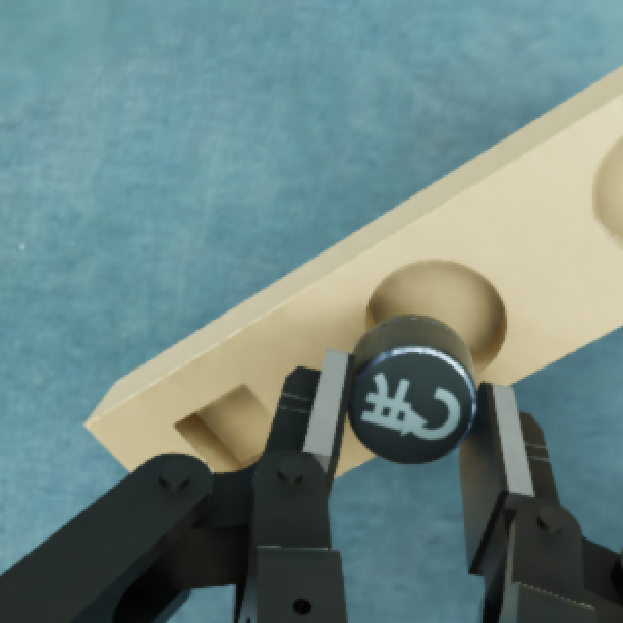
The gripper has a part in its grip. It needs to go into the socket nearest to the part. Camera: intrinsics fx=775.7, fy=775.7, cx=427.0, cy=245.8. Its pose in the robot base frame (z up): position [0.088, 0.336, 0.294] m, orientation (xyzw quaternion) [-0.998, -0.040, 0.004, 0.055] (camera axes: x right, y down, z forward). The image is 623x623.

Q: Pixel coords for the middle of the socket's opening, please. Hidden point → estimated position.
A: (435, 324)
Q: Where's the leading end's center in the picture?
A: (410, 373)
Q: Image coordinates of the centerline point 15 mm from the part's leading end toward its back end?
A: (412, 400)
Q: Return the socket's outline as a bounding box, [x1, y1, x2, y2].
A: [365, 259, 507, 384]
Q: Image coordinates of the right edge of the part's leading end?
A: (472, 377)
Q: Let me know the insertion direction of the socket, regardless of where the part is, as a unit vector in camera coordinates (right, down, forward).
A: [0.04, -0.38, 0.92]
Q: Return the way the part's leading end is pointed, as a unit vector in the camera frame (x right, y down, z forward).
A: [-0.06, -0.25, 0.97]
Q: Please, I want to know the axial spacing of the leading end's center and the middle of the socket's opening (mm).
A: 14.2 mm
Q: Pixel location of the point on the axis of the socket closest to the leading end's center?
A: (433, 352)
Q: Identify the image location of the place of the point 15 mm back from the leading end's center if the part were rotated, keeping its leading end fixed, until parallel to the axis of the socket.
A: (406, 409)
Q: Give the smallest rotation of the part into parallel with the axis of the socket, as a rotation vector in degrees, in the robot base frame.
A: [9, -4, -2]
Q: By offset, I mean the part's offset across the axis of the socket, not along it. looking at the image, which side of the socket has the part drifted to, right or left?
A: left
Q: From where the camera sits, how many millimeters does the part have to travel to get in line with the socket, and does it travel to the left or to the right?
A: 5.2 mm, to the right
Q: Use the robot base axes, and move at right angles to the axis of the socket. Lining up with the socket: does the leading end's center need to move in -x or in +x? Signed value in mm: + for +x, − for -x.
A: 5.3
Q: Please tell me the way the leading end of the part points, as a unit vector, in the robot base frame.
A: [-0.09, 0.34, -0.93]
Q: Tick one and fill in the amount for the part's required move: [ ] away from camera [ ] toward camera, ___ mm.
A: Toward camera, 6.3 mm
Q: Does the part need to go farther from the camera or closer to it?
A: Closer to the camera, by 6.3 mm.
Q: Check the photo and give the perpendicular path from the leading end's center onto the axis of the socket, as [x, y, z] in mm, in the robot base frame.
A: [5.3, 5.5, 3.0]
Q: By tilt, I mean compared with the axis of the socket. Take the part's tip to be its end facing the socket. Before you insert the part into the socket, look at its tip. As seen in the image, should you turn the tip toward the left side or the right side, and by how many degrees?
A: The right side, 5 degrees
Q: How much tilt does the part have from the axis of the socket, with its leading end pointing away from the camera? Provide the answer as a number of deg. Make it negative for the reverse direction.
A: 9
